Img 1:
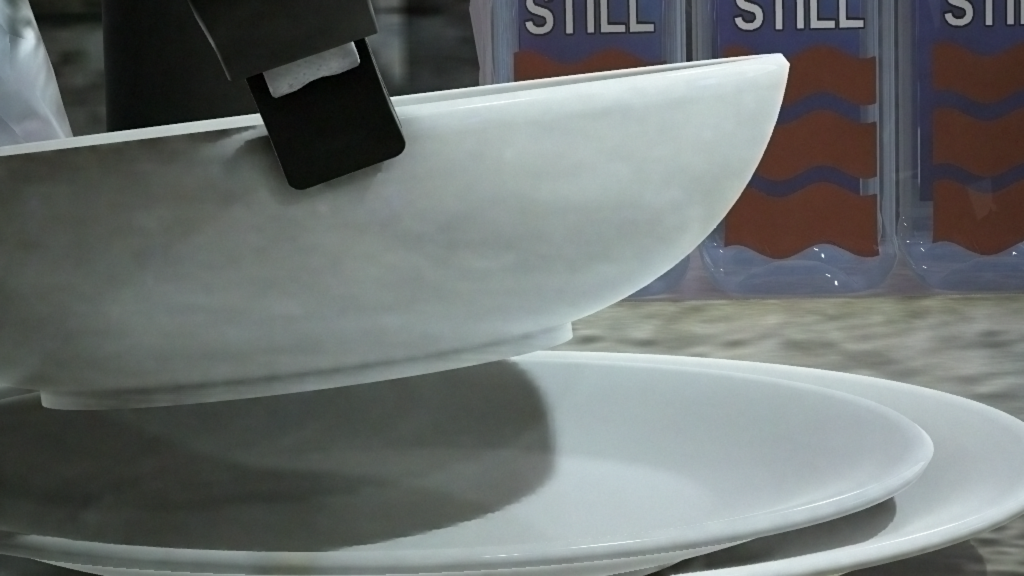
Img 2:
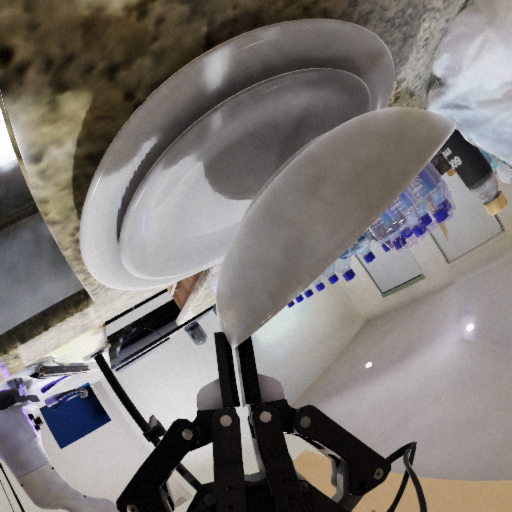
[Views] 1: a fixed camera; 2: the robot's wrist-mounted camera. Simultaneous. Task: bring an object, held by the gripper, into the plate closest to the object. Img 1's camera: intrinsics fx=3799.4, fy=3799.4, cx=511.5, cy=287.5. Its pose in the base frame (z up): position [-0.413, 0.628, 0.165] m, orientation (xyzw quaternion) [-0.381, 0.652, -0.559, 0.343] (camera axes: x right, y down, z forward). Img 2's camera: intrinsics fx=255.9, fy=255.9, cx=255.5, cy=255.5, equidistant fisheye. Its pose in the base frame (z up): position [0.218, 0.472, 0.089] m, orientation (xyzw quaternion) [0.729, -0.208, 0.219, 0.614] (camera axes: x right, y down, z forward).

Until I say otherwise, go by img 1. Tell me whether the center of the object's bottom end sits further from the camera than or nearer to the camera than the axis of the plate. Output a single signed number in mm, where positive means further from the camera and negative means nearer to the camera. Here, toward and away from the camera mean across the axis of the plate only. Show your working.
Img 1: leading end at x=308, y=368, plate at x=391, y=442
Img 2: leading end at x=296, y=190, plate at x=261, y=196
Let g be the gap along the axis, d the offset away from img 1's camera, and s the offset to the right in img 1
s ≈ -16.5 mm
In img 1 it looks 15.5 mm out along the axis: 0.98 g + 0.18 d = 15.5
In img 2 it looks 22.3 mm across the axis (right is positive): 0.78 d - 0.62 s = 22.3
Solving: g = 13.0 mm, d = 15.5 mm
Final answer: 15.5
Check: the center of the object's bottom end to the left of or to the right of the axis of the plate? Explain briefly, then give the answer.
Leading end at x=308, y=368, plate at x=391, y=442
Gap along the axis ≈ 13.0 mm
Pushed straight in, it lands at x=310, y=431
Its miss has a component of 81.6 px to the left
Scale that way ≈ 4.96 px/mm
Offset = 81.6 / 4.96 = 16.5 mm
Final answer: left
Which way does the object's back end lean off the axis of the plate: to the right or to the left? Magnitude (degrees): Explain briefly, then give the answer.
Leading end at x=308, y=368
30 mm back along its center line: x=289, y=222
If it were straight, that would be at x=303, y=222
The difference has a component of 14.6 px to the left
At about 4.94 px/mm, that's 14.6 / 4.94 = 3.0 mm
Its back end leans asin(3.0 / 30) = 6° that way, so its leading end points to the right
Final answer: 6° left
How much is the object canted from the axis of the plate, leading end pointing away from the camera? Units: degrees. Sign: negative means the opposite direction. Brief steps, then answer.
Leading end at x=308, y=368
30 mm back along its center line: x=289, y=222
If it were straight, that would be at x=303, y=222
The difference has a component of 1.4 px further from the camera
At about 0.6 px/mm, that's 1.4 / 0.6 = 2.3 mm
Its back end leans asin(2.3 / 30) = 4° that way, so its leading end points nearer to the camera
Final answer: -4
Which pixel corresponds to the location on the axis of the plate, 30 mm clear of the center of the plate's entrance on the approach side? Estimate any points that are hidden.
x=388, y=294
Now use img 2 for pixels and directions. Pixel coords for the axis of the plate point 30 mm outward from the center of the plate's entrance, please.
x=286, y=228
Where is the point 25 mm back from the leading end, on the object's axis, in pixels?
x=321, y=214
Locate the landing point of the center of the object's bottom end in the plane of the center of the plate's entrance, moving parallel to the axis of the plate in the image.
x=285, y=177
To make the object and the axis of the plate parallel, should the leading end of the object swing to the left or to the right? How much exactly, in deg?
7° right
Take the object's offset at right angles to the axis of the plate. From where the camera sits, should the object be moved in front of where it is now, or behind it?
behind
